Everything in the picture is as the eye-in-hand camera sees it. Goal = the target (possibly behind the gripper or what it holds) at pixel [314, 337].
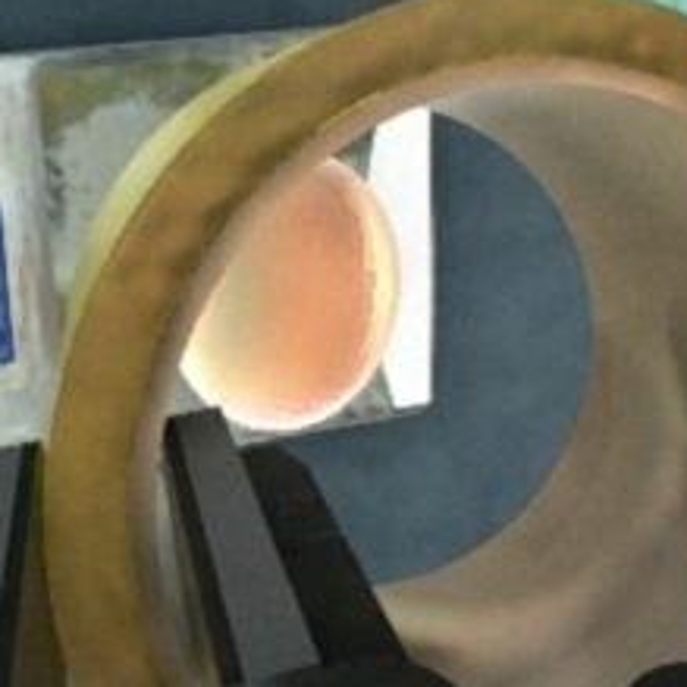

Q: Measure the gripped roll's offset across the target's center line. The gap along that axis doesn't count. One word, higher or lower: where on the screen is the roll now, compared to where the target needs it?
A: higher

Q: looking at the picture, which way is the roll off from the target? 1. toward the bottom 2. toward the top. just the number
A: 2

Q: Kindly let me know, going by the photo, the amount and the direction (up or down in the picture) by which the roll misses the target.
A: Up, 5 mm

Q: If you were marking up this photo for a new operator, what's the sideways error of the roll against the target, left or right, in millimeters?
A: Right, 5 mm

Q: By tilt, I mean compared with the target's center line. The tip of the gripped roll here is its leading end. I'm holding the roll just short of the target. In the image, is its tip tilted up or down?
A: Down

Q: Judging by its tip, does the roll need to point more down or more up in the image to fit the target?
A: up

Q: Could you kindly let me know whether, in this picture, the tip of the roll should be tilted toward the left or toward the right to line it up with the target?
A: The tip should be tilted toward the left.

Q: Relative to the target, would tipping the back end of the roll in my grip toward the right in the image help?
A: Yes

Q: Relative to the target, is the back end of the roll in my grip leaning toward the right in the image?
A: No
